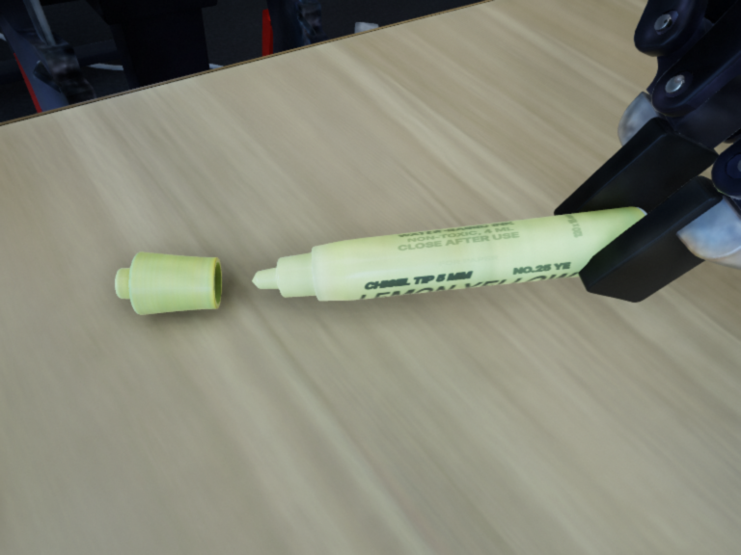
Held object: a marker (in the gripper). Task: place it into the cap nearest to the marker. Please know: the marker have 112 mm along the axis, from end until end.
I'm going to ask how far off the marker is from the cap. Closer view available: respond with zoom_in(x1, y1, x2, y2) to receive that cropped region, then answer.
zoom_in(200, 170, 380, 350)
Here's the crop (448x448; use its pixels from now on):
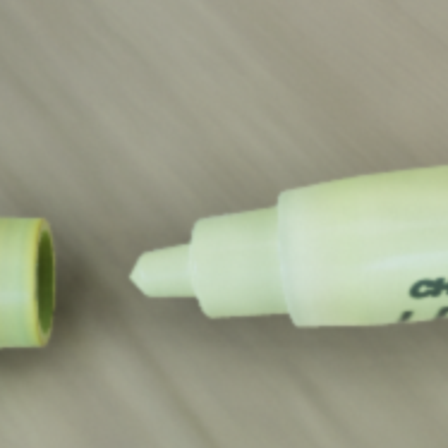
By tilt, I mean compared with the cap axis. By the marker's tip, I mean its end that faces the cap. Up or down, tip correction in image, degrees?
Up 6°
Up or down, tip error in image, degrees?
Down 6°
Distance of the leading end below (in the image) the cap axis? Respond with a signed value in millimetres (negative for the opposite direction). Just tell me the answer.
-1
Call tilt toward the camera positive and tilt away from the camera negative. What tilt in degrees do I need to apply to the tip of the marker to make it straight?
+12°
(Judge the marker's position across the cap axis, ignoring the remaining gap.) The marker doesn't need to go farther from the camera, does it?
Yes, it does.
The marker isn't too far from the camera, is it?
No, it isn't.
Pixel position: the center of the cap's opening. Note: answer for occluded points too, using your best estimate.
(45, 282)
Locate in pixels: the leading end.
(129, 276)
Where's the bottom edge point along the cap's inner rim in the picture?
(45, 334)
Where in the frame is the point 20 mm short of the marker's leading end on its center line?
(297, 258)
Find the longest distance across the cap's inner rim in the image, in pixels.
104
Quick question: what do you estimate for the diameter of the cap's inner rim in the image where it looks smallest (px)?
17
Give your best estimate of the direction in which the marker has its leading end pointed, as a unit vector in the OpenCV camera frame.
[-0.99, 0.11, 0.03]
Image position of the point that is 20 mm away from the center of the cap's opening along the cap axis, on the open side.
(211, 281)
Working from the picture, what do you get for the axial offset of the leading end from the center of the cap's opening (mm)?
11
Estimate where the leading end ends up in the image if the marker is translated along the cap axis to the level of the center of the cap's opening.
(35, 277)
